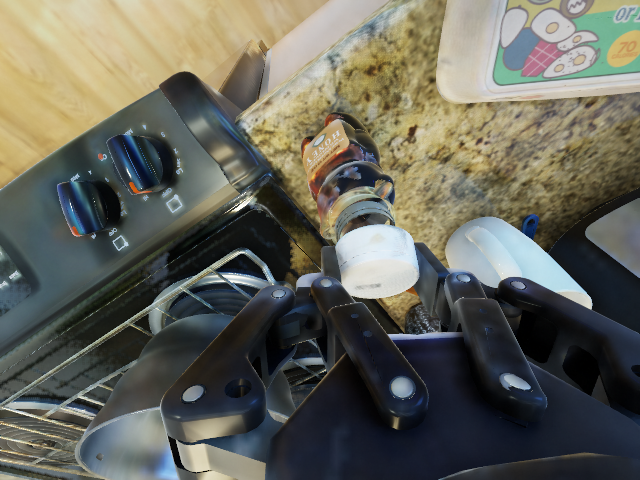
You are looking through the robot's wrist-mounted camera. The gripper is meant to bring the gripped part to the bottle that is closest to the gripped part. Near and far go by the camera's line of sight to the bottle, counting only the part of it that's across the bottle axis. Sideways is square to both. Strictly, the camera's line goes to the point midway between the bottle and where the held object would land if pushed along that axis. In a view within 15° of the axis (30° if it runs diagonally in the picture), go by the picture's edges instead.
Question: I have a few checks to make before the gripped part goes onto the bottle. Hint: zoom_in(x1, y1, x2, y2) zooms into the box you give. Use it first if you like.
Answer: zoom_in(310, 190, 430, 310)
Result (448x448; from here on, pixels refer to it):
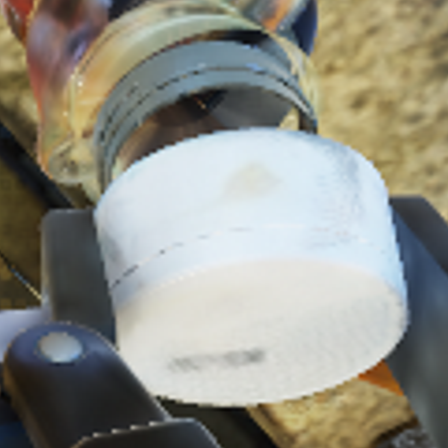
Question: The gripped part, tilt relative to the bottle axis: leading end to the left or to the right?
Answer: right
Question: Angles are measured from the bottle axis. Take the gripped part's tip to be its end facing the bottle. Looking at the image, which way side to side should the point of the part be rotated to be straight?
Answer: Left
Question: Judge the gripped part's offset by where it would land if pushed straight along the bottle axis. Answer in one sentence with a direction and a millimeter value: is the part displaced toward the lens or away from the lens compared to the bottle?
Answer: It is displaced 3 mm toward the lens.
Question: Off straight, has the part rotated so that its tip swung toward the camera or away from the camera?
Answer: Toward the camera
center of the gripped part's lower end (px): (236, 220)
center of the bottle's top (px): (214, 175)
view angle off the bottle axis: 40°
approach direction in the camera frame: [-0.11, -0.61, 0.79]
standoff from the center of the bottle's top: 14 mm
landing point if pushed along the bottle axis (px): (213, 159)
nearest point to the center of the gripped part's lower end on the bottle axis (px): (237, 236)
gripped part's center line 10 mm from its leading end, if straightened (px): (254, 267)
